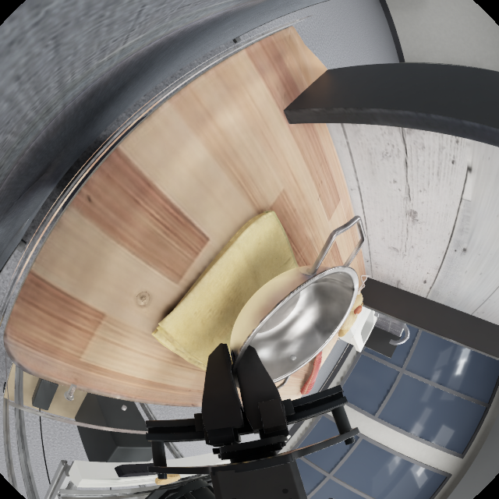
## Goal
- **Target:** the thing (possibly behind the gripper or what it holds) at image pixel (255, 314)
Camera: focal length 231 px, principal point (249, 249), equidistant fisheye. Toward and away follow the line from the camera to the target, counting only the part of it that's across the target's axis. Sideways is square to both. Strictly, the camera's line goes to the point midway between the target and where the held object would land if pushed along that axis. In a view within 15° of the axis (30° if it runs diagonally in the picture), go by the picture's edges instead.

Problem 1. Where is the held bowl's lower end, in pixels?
(273, 307)
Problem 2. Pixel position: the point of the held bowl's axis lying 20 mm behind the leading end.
(292, 327)
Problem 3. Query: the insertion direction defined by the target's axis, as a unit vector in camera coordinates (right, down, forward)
[-0.68, -0.26, 0.68]
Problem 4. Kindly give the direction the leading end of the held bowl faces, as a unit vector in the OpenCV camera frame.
[-0.53, -0.47, 0.71]
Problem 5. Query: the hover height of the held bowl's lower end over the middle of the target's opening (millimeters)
10
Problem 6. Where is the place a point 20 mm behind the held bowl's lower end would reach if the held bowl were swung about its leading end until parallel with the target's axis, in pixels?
(297, 320)
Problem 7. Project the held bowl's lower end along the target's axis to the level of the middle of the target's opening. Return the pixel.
(262, 301)
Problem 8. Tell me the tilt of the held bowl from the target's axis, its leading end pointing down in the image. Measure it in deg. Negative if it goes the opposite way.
-15
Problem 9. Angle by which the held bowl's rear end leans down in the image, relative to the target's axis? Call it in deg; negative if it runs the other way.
15
